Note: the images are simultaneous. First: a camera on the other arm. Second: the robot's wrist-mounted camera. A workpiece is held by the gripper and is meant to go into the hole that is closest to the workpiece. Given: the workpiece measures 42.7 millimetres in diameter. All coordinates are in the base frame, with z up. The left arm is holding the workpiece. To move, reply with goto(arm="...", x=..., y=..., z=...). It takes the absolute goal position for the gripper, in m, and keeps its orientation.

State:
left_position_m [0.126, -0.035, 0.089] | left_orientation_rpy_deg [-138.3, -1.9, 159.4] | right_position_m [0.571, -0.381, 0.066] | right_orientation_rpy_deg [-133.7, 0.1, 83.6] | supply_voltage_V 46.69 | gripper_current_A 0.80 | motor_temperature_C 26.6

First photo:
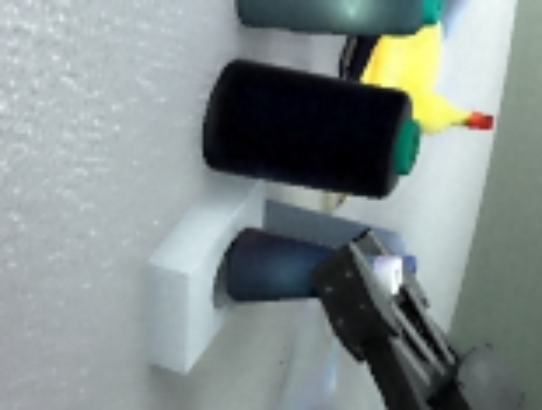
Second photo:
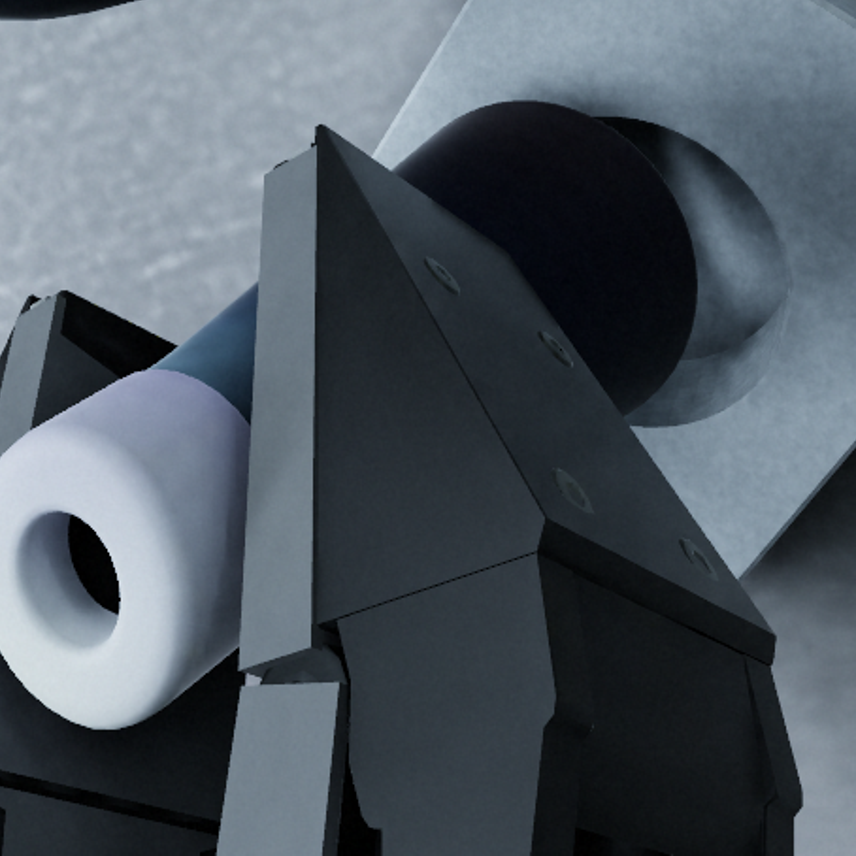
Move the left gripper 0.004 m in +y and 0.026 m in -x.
goto(arm="left", x=0.100, y=-0.031, z=0.089)
